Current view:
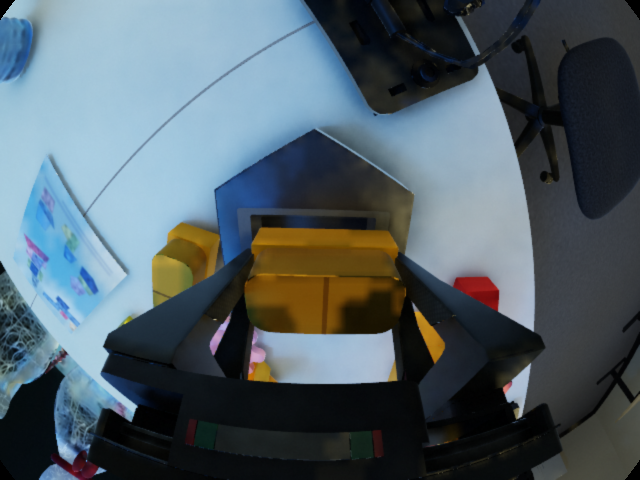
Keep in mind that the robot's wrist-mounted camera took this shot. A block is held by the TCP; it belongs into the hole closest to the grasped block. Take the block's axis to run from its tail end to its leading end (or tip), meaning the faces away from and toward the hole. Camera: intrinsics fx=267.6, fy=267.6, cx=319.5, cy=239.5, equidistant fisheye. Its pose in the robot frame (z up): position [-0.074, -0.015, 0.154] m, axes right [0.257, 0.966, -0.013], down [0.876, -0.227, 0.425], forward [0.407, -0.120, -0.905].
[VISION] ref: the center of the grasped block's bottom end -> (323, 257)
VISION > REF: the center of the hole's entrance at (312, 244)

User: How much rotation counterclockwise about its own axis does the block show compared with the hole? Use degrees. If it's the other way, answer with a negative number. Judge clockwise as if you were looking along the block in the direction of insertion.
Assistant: 0
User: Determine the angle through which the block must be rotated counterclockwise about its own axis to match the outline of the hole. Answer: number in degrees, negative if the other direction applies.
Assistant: 0
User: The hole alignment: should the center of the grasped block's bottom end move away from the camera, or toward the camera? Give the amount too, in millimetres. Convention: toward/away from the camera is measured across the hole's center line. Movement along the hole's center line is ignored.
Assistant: toward, 3 mm
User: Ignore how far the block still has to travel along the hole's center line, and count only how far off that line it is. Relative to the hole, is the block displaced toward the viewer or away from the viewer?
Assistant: Away from the viewer
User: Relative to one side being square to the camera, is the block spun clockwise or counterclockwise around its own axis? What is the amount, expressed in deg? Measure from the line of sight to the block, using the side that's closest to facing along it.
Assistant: clockwise, 3°
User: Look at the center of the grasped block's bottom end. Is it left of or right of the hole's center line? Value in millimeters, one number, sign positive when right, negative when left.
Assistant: +6
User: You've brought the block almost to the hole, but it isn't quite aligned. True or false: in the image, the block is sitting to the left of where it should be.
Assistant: False
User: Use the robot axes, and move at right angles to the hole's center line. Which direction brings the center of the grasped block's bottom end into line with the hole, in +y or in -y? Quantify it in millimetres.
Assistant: -y, 5 mm
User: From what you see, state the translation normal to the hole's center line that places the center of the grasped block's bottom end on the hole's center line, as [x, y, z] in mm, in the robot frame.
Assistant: [-4.5, -4.9, 0.0]
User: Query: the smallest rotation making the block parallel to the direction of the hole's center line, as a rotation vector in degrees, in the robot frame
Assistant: [1, 0, 0]
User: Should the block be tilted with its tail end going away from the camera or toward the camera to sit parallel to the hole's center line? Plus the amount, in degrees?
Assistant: away, 1°
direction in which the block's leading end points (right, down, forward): [0.00, -0.42, 0.91]
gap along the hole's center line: 8 mm
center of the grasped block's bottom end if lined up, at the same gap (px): (311, 251)
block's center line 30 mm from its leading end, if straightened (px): (323, 293)
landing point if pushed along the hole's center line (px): (323, 250)
